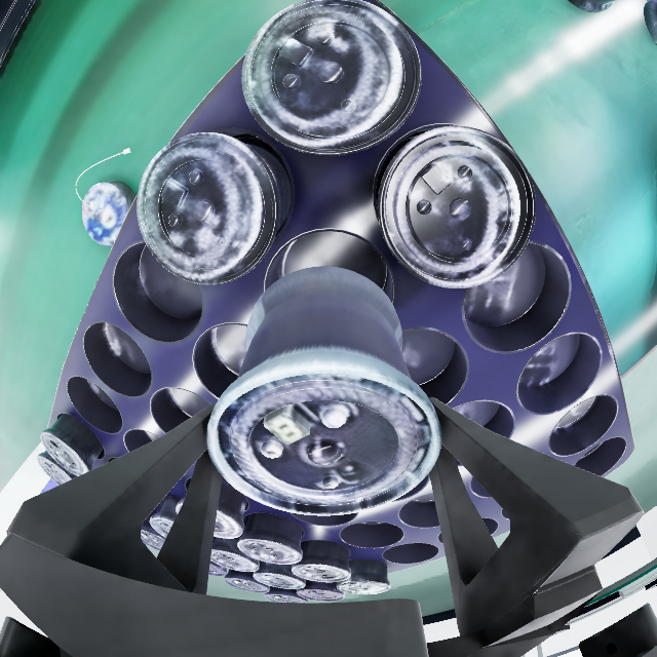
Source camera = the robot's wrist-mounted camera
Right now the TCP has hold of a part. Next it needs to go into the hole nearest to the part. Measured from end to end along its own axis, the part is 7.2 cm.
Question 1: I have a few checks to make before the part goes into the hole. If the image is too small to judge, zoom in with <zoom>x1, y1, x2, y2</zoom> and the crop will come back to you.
<zoom>150, 120, 500, 470</zoom>
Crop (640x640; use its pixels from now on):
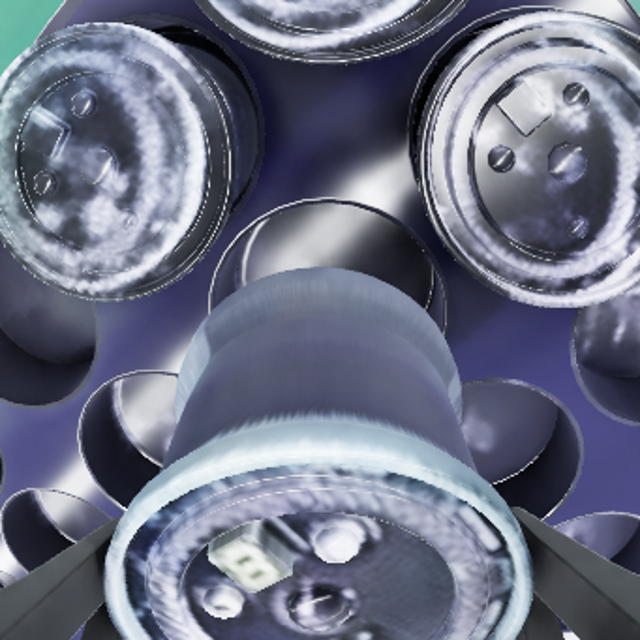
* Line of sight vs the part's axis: 32°
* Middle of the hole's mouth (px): (327, 318)
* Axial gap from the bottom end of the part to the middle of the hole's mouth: 39.4 mm
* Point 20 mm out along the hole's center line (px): (321, 346)
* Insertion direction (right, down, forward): [0.08, -0.49, 0.87]

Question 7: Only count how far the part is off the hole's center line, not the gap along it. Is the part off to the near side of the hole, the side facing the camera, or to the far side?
far
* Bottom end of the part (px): (318, 395)
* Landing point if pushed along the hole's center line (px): (330, 330)
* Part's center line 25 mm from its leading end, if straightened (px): (308, 452)
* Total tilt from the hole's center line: 5°
